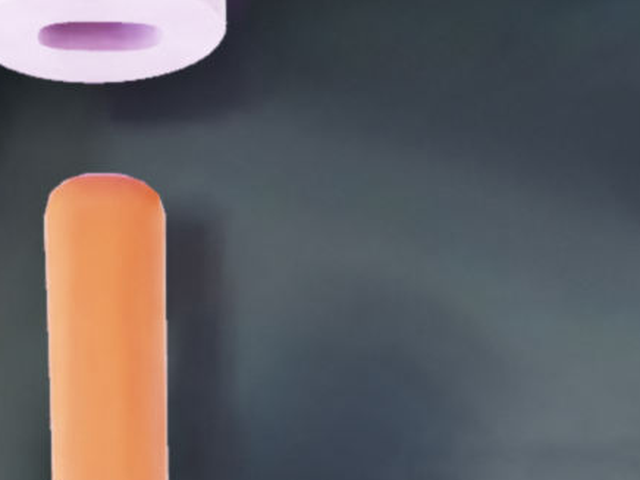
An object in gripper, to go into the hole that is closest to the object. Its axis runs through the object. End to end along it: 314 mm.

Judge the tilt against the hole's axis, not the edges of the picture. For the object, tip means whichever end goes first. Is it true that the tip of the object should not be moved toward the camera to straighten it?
No
